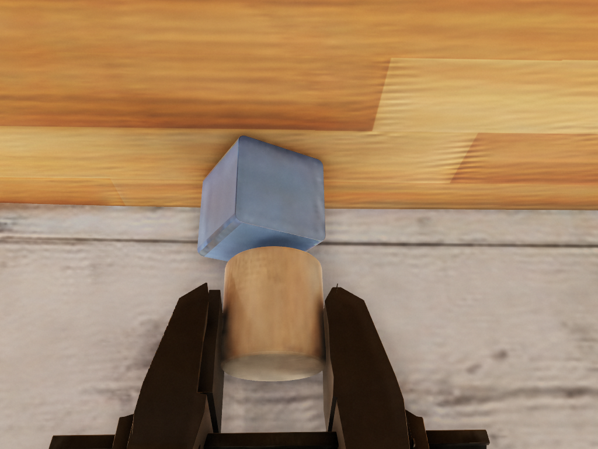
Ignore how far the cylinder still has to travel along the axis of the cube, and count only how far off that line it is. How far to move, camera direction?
1.3 mm away from the camera.
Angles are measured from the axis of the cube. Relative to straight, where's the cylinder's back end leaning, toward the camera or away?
It's leaning toward the camera.
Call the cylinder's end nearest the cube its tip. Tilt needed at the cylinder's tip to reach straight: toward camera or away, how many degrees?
Toward, 4.7°
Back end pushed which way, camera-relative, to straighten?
Away from the camera.
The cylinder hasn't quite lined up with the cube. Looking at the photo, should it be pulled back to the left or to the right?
It should be pulled back to the left.
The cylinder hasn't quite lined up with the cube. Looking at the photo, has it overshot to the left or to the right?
It has overshot to the right.
